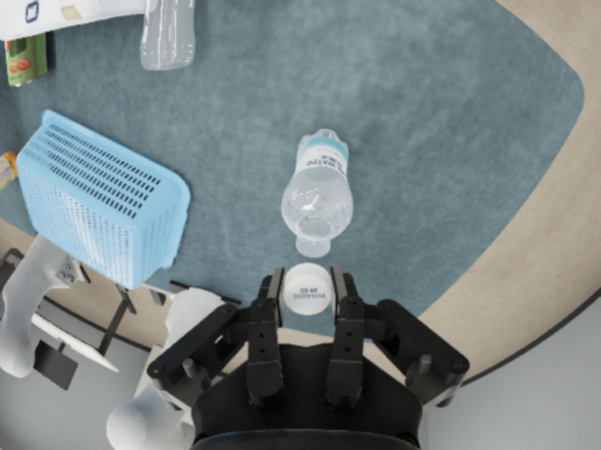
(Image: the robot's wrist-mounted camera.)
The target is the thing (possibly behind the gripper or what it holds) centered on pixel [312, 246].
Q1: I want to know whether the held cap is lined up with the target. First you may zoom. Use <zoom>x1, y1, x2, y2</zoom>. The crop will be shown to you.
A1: <zoom>250, 200, 370, 320</zoom>
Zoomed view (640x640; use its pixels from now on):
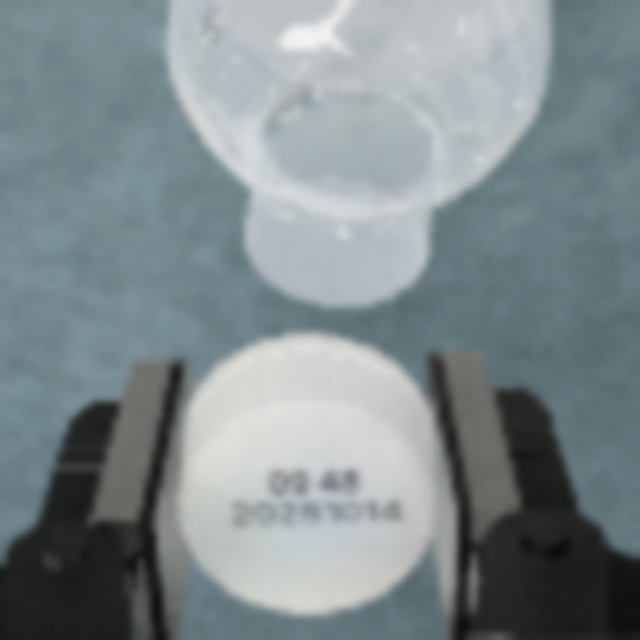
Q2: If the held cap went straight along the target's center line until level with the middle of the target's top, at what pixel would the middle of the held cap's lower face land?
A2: [332, 246]
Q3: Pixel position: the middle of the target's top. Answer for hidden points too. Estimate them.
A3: [336, 245]
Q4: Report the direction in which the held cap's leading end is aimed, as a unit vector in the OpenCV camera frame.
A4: [0.03, -0.33, 0.94]
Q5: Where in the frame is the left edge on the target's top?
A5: [244, 234]
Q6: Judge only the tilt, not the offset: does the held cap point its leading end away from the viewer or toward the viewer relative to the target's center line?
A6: away
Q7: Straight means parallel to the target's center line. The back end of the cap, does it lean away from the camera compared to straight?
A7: No
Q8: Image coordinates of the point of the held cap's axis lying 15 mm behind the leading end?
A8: [308, 517]
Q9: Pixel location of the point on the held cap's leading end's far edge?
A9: [299, 548]
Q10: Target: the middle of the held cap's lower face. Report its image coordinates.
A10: [308, 446]
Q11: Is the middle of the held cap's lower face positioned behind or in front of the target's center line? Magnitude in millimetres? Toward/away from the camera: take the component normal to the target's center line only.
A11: 0 mm
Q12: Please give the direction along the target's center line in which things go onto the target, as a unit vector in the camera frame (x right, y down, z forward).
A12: [0.11, -0.66, 0.74]
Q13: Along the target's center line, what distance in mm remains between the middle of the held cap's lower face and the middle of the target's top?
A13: 33 mm
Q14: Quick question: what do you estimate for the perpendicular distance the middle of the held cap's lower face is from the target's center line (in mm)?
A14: 1 mm
